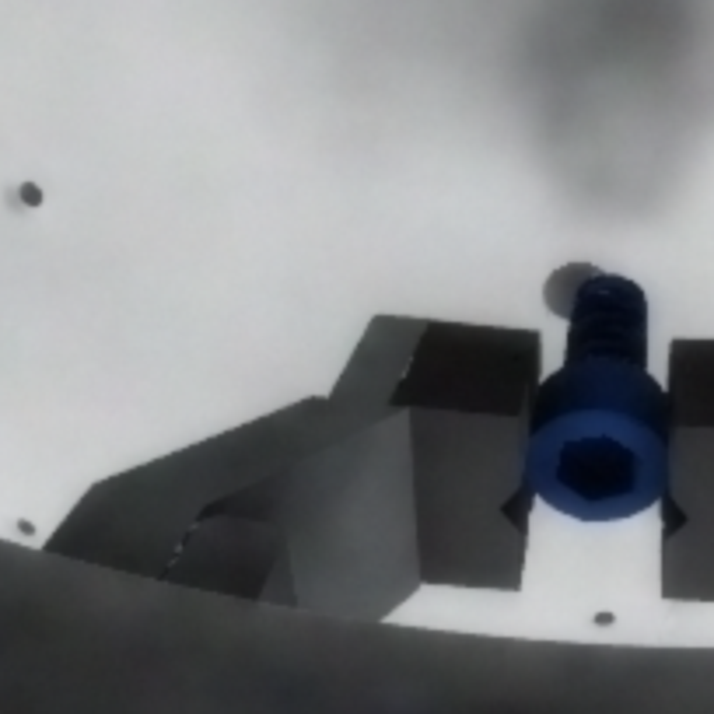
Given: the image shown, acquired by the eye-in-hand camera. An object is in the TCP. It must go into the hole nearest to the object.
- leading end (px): (609, 304)
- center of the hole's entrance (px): (578, 292)
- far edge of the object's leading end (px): (613, 336)
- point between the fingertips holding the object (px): (603, 392)
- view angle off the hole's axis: 32.9°
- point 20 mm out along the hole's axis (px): (589, 397)
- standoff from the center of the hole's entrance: 10 mm
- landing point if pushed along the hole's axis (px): (602, 256)
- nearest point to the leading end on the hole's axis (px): (583, 342)
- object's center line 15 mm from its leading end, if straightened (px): (623, 389)
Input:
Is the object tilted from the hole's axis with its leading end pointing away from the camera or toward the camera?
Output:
away
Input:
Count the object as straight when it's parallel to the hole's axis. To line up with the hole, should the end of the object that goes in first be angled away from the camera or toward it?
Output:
toward
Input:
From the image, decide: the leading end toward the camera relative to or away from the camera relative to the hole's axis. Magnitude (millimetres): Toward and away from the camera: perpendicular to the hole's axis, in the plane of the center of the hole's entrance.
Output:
toward, 5 mm
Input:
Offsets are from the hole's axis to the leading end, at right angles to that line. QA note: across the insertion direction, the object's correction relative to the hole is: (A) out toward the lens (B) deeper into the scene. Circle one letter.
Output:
B
